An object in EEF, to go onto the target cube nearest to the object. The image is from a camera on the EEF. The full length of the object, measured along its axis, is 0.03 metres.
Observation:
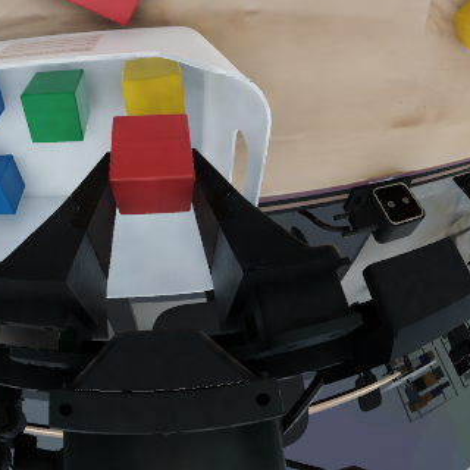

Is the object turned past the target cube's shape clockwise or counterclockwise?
clockwise
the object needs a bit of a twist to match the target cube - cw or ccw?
ccw
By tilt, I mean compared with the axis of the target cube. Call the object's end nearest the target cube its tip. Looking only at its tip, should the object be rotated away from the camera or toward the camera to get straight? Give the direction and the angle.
Away from the camera, 18°
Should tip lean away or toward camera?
away
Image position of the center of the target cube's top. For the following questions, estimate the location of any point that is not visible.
[154, 105]
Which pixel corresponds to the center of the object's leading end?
[151, 136]
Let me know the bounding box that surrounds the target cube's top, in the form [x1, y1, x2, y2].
[120, 74, 187, 133]
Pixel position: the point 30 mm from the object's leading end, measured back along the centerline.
[153, 198]
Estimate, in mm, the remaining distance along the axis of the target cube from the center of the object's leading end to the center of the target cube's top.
27 mm
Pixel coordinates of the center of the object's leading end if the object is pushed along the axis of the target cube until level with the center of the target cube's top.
[150, 105]
